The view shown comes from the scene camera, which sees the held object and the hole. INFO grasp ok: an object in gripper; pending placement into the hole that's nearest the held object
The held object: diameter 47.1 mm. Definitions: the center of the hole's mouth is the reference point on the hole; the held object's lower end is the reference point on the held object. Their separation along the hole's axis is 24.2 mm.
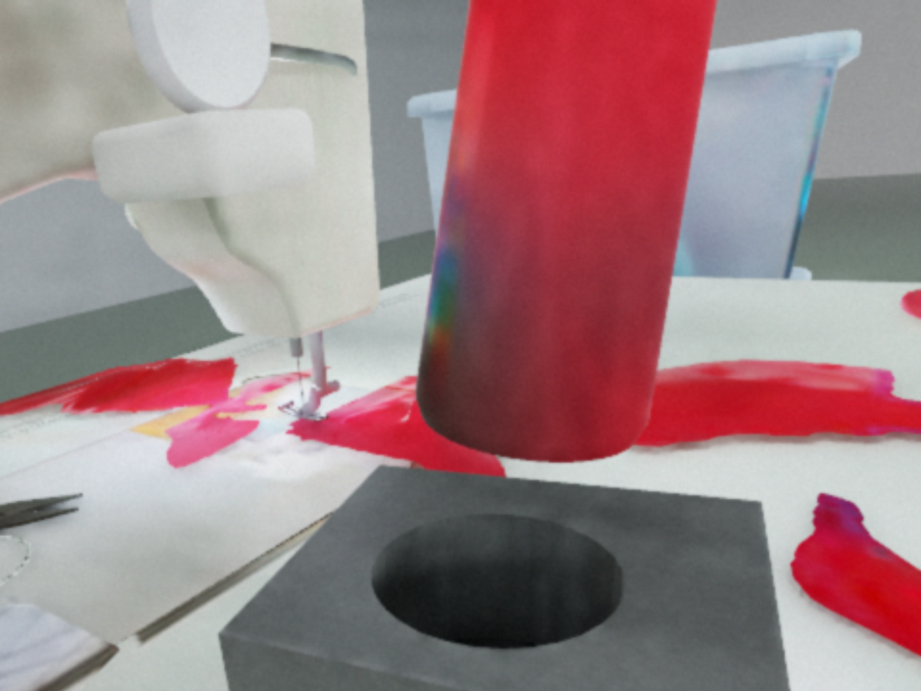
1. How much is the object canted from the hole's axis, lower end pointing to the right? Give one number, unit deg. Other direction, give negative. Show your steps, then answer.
Lower end at (525, 417)
50 mm back along its center line: (563, 162)
If it were straight, that would be at (527, 163)
The difference has a component of 36.0 px to the right
At about 5.72 px/mm, that's 36.0 / 5.72 = 6.3 mm
Its rear end leans asin(6.3 / 50) = 7° that way, so its lower end points to the left
Final answer: -7
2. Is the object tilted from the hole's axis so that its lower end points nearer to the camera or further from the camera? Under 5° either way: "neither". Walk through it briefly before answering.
If it were straight, the object would be seen about 70° from end-on
It's seen about 69° from end-on
Its rear end leans 70 - 69 = 1° nearer to the camera, so its lower end points further from the camera
Final answer: neither
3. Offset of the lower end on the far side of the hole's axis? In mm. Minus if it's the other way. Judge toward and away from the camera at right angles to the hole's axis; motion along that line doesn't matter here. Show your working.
Lower end at (525, 417), hole at (493, 570)
Gap along the axis ≈ 24.2 mm
Pushed straight in, it lands at (524, 518)
Its miss has a component of 52.6 px further from the camera
Scale that way ≈ 2.36 px/mm
Offset = 52.6 / 2.36 = 22.3 mm
Final answer: 22.3
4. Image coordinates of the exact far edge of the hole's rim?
(495, 513)
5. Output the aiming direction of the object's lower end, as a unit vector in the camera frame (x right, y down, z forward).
[-0.02, 0.90, 0.43]
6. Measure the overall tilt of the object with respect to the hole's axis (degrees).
7
